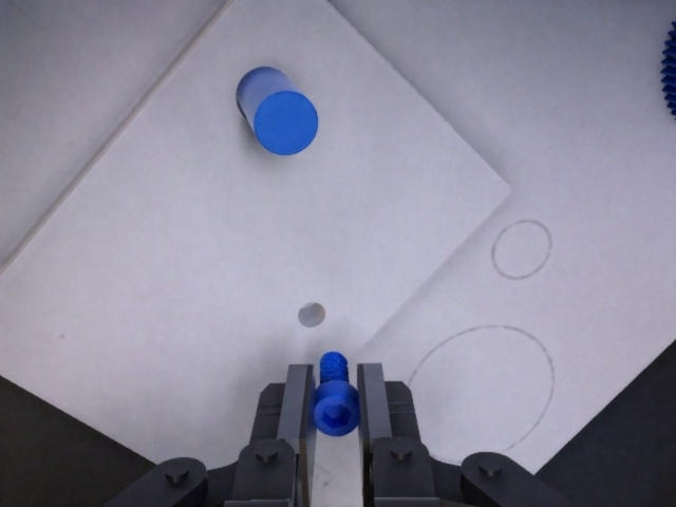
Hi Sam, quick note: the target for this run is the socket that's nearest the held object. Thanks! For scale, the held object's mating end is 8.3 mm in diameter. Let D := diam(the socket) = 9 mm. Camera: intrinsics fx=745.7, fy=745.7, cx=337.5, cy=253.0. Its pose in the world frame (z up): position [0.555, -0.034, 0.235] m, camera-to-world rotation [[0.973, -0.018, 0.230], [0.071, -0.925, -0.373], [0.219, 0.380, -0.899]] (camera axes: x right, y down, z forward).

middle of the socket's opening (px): [311, 315]
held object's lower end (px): [333, 363]
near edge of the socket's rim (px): [307, 304]
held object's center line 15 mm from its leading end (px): [335, 389]
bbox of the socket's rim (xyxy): [298, 302, 325, 327]
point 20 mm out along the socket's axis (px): [324, 344]
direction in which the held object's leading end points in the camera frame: [-0.04, -0.35, 0.94]
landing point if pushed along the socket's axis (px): [316, 321]

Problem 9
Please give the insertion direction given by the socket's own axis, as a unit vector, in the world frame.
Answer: [0.00, 0.00, -1.00]

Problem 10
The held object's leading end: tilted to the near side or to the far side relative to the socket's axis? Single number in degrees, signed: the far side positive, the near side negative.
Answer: 6

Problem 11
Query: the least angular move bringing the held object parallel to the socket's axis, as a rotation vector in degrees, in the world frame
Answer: [2, 11, 0]

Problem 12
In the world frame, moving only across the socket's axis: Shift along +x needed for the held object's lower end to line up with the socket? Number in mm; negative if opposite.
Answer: -1.5

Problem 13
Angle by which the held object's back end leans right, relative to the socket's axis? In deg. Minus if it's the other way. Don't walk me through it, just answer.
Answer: -9

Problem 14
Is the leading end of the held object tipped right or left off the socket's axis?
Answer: right

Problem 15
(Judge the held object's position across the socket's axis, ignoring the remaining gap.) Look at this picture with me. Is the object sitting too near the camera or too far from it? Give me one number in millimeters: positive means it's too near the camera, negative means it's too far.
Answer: -2.7 mm

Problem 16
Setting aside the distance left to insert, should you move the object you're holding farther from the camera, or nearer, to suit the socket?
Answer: Nearer

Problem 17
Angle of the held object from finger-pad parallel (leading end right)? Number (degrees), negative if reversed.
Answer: -3

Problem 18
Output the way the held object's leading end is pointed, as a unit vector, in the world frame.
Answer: [0.18, -0.03, -0.98]
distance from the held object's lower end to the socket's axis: 2.7 mm
